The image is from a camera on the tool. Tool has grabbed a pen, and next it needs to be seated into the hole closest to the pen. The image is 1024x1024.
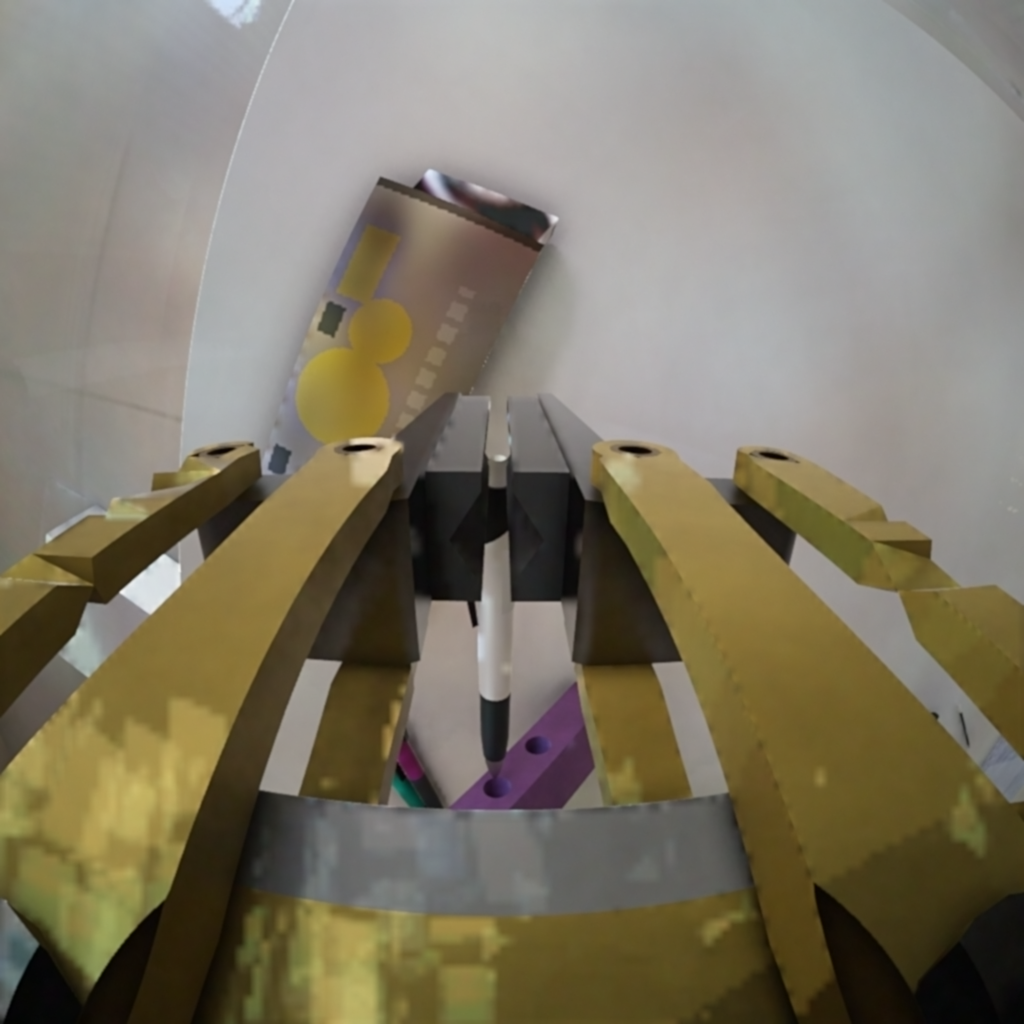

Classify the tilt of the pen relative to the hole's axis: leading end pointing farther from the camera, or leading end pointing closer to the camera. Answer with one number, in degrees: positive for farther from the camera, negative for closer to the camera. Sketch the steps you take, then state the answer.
Leading end at (494, 777)
50 mm back along its center line: (495, 698)
If it were straight, that would be at (478, 688)
The difference has a component of 11.7 px closer to the camera
At about 1.77 px/mm, that's 11.7 / 1.77 = 6.6 mm
Its back end leans asin(6.6 / 50) = 8° that way, so its leading end points farther from the camera
So: 8
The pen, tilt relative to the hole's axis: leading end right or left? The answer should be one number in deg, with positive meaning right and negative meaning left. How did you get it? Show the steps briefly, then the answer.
Leading end at (494, 777)
50 mm back along its center line: (495, 698)
If it were straight, that would be at (478, 688)
The difference has a component of 14.3 px right
At about 2.82 px/mm, that's 14.3 / 2.82 = 5.1 mm
Its back end leans asin(5.1 / 50) = 6° that way, so its leading end points left
So: -6
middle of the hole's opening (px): (496, 787)
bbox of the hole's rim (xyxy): [483, 777, 511, 798]
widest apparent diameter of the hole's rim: 28 px
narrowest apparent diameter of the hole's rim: 21 px
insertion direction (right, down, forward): [0.10, 0.94, 0.34]
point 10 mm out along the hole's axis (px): (494, 772)
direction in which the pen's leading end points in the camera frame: [-0.03, 0.89, 0.45]
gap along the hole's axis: 7.0 mm
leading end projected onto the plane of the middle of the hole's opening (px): (496, 787)
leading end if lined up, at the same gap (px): (495, 777)
